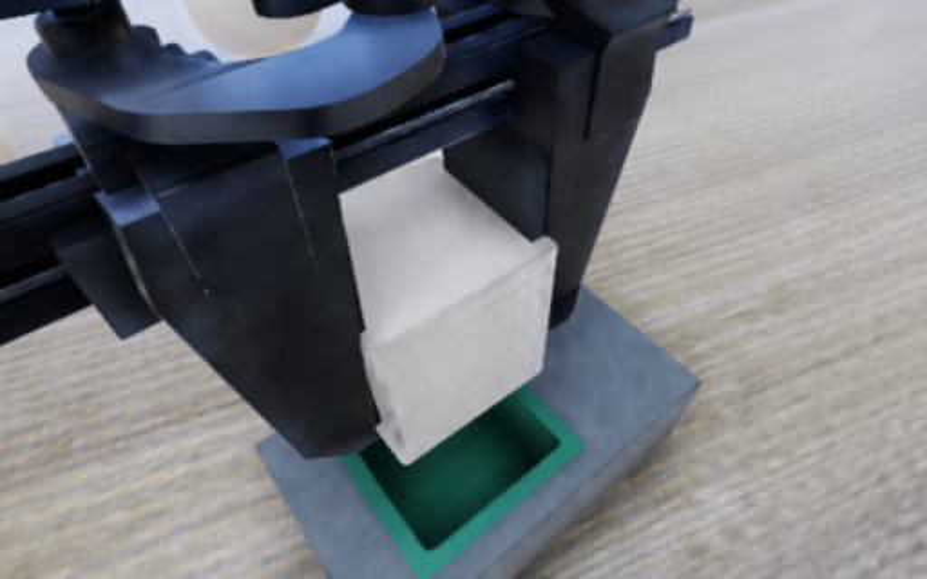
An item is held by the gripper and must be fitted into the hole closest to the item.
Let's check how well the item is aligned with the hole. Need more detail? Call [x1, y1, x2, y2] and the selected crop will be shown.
[260, 69, 770, 579]
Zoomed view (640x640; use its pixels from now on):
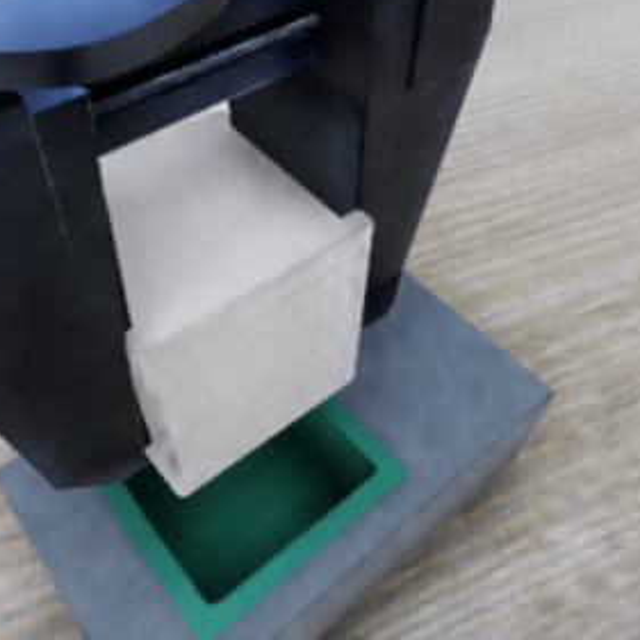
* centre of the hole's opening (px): [235, 457]
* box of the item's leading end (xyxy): [69, 264, 356, 503]
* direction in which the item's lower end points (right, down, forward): [0.02, 0.69, 0.73]
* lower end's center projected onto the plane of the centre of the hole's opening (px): [216, 416]
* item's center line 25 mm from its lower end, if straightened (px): [194, 250]
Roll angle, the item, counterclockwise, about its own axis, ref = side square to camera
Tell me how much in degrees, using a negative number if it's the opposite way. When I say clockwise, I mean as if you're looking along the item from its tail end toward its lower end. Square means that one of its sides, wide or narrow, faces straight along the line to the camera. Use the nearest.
30
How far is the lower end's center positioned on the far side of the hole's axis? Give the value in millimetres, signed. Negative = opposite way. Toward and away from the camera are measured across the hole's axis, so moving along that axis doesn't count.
7.5
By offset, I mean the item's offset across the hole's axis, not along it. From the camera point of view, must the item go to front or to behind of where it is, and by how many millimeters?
To front, 7.5 mm
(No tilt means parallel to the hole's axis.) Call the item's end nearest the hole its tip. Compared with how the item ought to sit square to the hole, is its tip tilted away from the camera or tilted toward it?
Toward it
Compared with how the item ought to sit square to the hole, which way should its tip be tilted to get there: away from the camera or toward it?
Away from the camera
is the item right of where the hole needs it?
no
